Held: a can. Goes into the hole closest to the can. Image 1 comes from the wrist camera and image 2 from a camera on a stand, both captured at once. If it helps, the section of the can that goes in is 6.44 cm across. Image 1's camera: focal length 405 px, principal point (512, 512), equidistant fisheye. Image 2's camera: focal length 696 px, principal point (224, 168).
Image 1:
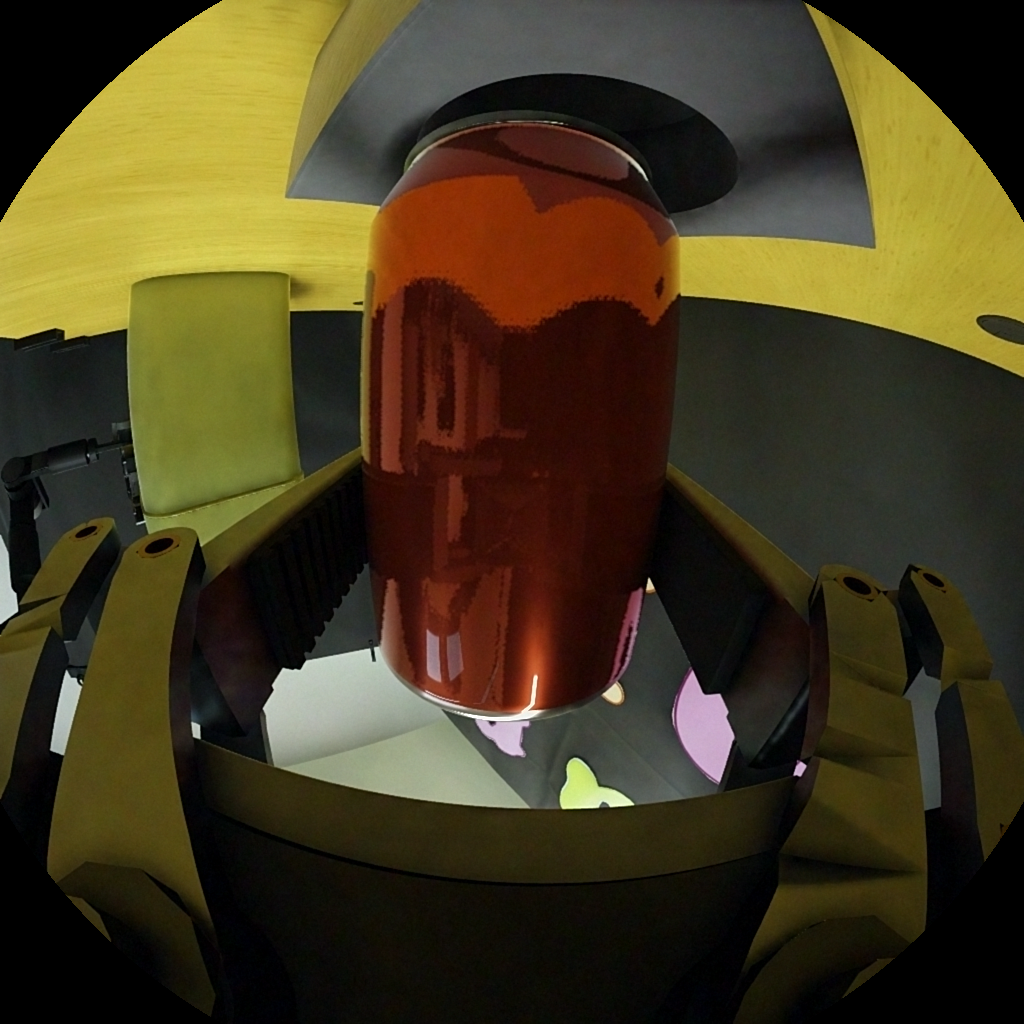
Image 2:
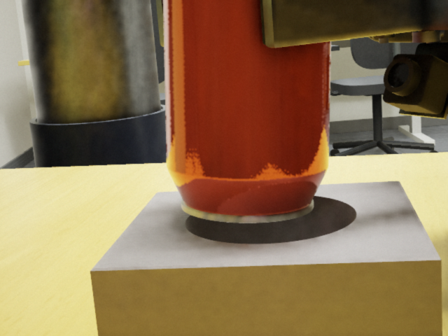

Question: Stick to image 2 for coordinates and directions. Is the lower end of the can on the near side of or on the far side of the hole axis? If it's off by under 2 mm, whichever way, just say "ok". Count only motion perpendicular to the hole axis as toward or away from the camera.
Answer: far side

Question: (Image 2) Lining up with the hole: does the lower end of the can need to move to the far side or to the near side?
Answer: near side

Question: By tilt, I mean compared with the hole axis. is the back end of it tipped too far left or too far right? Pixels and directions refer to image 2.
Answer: right

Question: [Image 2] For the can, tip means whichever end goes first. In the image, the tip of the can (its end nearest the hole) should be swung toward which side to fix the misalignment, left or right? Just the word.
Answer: right

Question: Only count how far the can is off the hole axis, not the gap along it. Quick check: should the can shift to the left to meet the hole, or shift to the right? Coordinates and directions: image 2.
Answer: It should shift to the right.

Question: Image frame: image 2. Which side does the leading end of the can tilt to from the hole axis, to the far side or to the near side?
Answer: near side

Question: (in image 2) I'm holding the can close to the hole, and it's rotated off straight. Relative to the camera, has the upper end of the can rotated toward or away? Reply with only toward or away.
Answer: away
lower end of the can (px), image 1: (528, 178)
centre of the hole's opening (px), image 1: (577, 165)
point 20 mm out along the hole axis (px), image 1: (573, 245)
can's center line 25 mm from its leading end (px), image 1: (523, 277)
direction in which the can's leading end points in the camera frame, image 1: [0.05, -0.95, -0.31]
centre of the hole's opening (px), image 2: (269, 216)
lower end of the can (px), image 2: (247, 206)
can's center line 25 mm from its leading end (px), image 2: (247, 145)
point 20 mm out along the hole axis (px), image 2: (266, 167)
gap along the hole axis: 3.0 mm
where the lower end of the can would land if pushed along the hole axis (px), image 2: (247, 213)
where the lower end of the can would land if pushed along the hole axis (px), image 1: (528, 167)

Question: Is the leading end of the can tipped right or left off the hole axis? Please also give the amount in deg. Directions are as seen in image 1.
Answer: left, 1°

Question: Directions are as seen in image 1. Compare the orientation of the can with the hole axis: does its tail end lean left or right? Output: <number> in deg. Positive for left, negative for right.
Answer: -1

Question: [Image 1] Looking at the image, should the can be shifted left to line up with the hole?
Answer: No

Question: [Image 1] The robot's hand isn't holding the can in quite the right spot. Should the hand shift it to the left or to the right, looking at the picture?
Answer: It should shift it to the right.
